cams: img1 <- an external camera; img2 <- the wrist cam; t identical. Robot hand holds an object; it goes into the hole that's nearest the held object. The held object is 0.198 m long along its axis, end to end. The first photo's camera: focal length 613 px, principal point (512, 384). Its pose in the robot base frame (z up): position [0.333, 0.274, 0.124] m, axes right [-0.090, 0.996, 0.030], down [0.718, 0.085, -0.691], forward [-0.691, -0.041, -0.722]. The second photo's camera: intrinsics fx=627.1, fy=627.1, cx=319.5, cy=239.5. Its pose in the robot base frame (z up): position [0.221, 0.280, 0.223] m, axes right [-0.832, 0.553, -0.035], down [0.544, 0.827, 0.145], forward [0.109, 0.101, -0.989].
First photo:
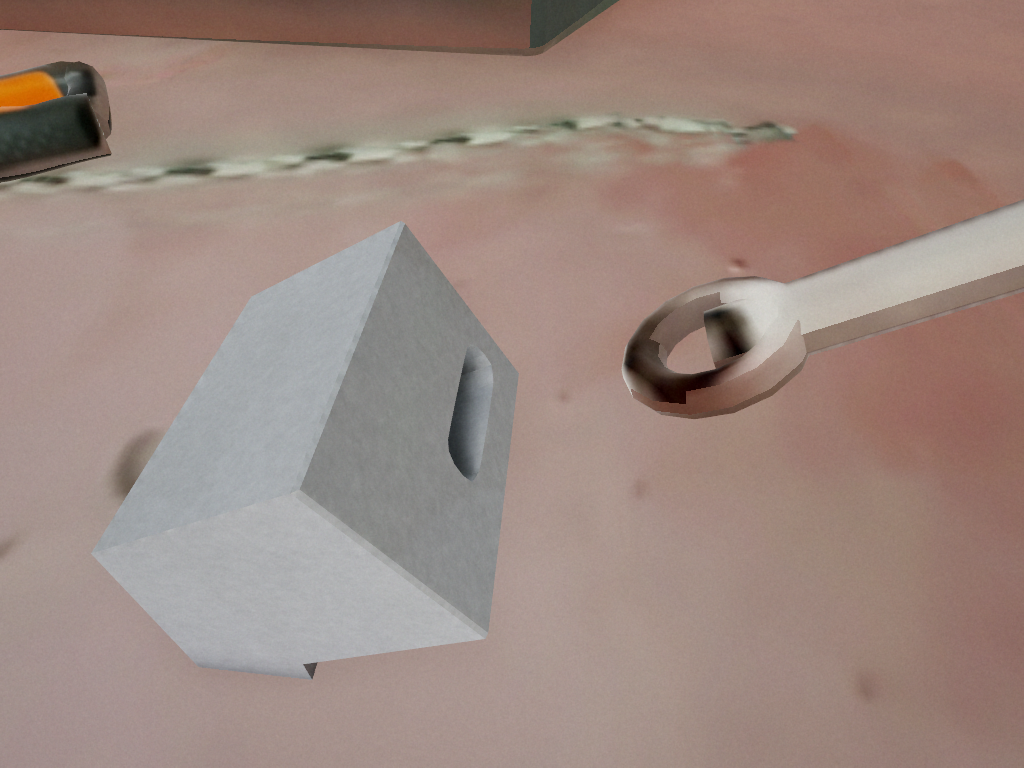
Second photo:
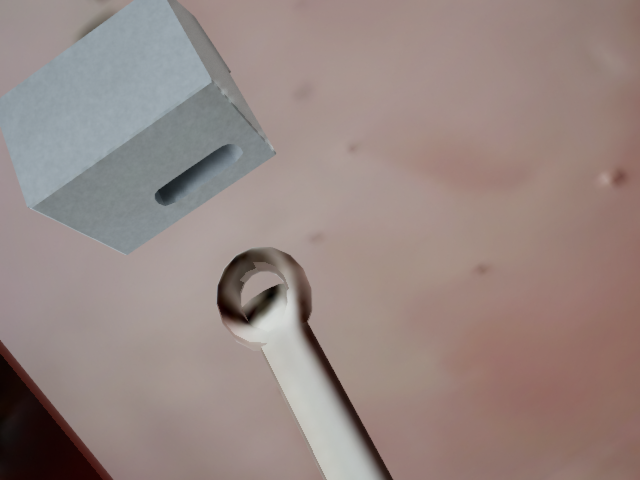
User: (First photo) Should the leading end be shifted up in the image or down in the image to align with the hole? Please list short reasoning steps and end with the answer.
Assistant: Leading end at (621, 373), hole at (473, 407)
Gap along the axis ≈ 27.7 mm
Pushed straight in, it lands at (480, 418)
Its miss has a component of 12.7 px down in the image
Scale that way ≈ 5.47 px/mm
Offset = 12.7 / 5.47 = 2.3 mm
=> up

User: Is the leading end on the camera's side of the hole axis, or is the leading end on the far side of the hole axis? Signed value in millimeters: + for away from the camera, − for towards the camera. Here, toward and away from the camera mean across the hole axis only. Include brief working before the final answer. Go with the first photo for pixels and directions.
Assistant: The first photo: leading end at (621, 373), hole at (473, 407)
The second photo: leading end at (239, 253), hole at (198, 175)
Let g be the gap along the axis, d the offset away from the first photo's camera, and s the offset downward in the first photo
s ≈ 2.3 mm
In the first photo it looks 25.1 mm out along the axis: 0.88 g + 0.48 d - 0.01 s = 25.1
In the second photo it looks 0.4 mm across the axis (right is positive): 0.89 d - 0.46 s = 0.4
Solving: g = 27.7 mm, d = 1.6 mm
=> 1.6
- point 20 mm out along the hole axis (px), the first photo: (572, 374)
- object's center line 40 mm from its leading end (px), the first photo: (892, 288)
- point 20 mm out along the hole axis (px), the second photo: (224, 228)
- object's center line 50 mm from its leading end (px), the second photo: (323, 416)
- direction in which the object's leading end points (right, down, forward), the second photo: [-0.46, -0.78, 0.43]
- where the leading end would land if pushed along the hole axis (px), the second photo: (202, 179)
